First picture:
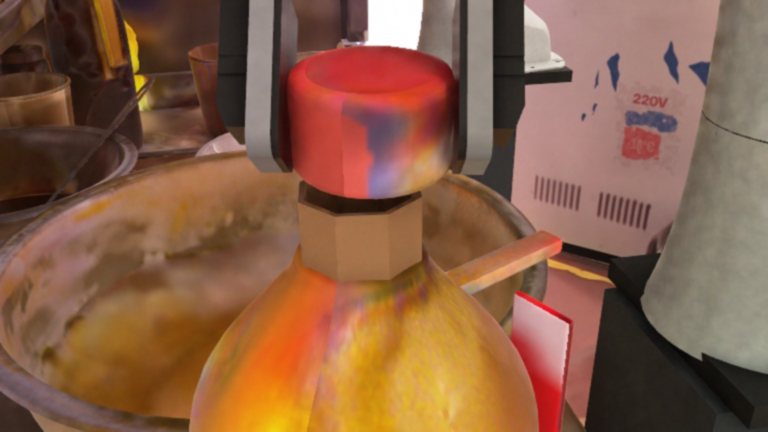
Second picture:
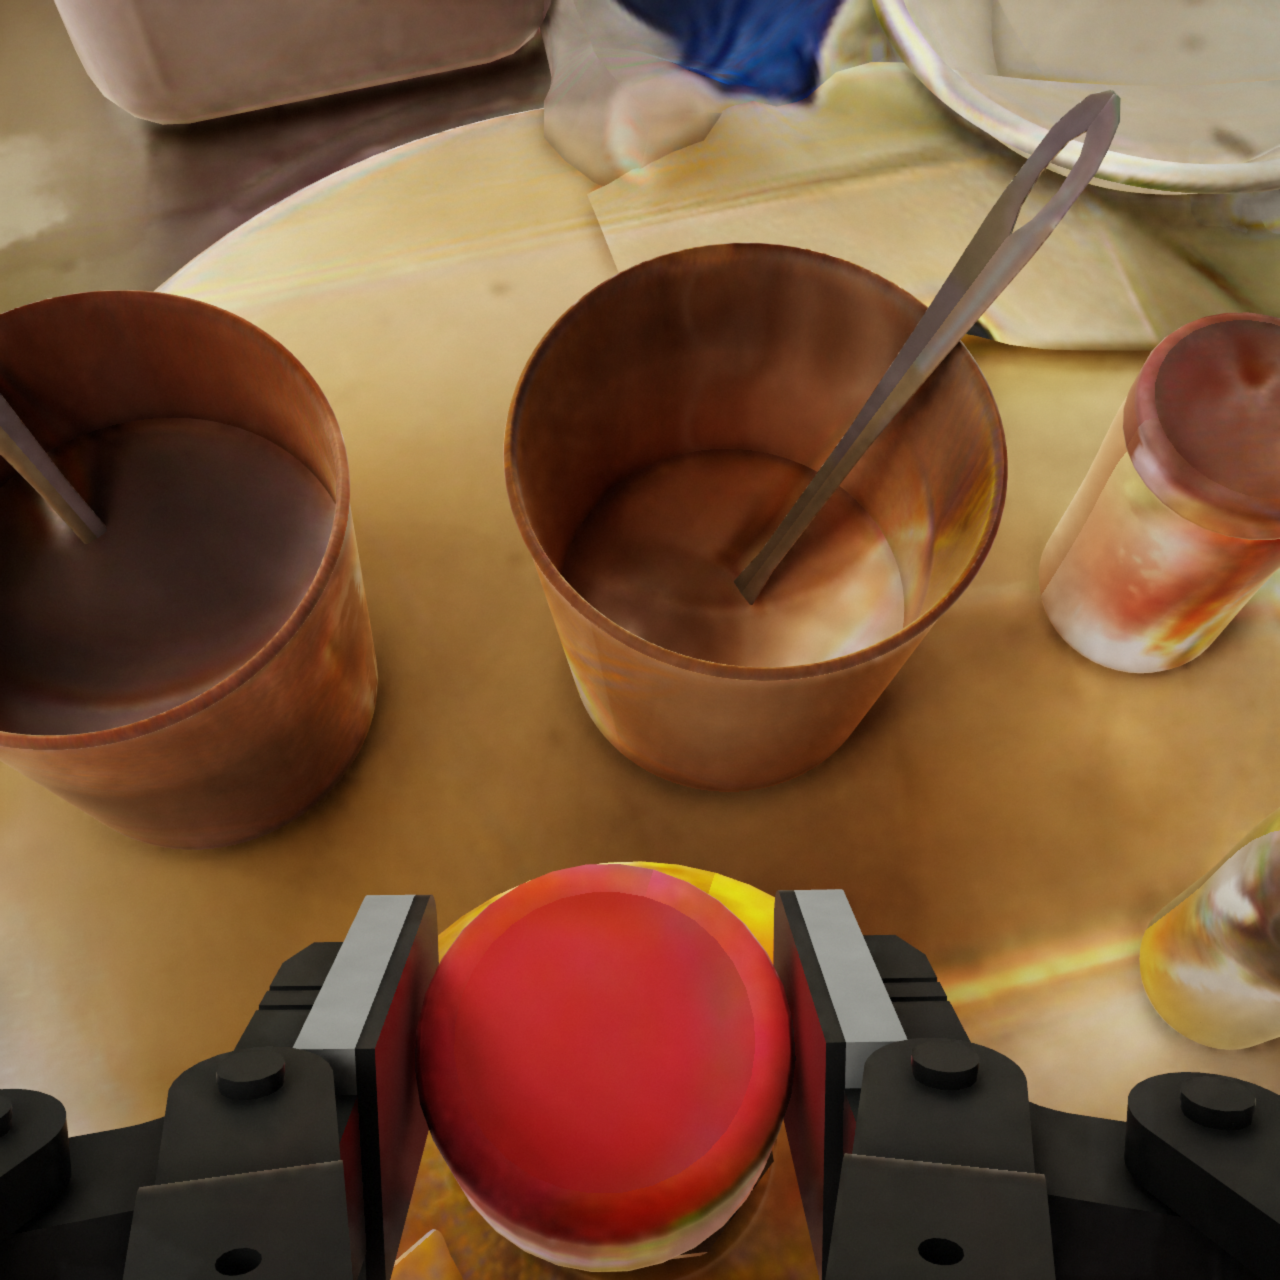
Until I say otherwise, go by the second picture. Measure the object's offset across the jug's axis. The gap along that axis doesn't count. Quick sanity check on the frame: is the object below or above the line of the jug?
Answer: Above
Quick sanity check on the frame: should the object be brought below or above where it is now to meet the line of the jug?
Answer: Below
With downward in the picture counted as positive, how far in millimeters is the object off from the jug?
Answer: -2.2 mm
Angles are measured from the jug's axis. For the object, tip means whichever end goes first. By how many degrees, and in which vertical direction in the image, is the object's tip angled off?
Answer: 6° down
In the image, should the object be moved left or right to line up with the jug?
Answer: Right
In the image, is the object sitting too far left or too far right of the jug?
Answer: Left
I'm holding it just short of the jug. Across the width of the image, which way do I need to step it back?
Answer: To the right.
